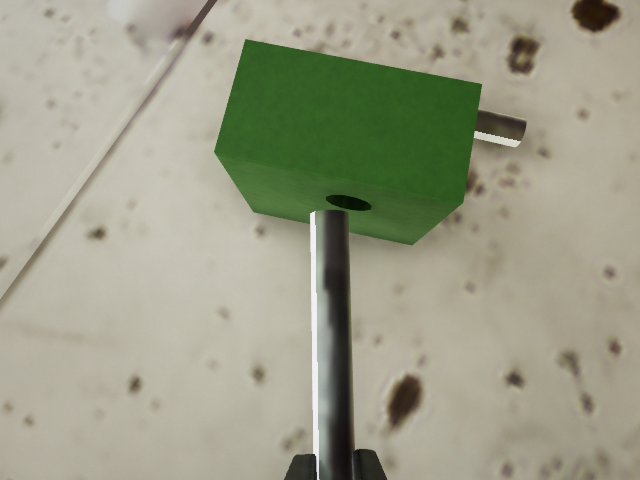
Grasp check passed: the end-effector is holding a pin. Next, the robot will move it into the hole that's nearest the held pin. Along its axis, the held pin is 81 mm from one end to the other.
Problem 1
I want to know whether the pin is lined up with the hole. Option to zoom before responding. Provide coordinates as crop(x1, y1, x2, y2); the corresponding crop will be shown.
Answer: crop(220, 110, 440, 330)
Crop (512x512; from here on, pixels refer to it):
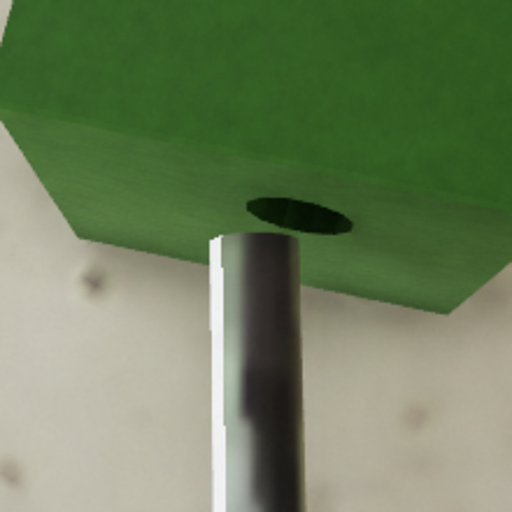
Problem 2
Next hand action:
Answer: Tilt the pin's rear end 13° left, pivoting on its leading end. Move the pin 4.0 mm right and 4.4 mm farther from the camera. Then guide it straight in.
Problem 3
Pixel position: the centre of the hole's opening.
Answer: (299, 216)
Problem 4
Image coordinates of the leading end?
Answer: (254, 242)
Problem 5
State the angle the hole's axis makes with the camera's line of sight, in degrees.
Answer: 74°
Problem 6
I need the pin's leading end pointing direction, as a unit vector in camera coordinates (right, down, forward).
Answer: [-0.02, -0.99, 0.17]
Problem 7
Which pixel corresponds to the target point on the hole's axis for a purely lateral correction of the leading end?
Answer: (290, 260)
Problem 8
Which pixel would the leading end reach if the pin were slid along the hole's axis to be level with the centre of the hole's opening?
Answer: (264, 197)
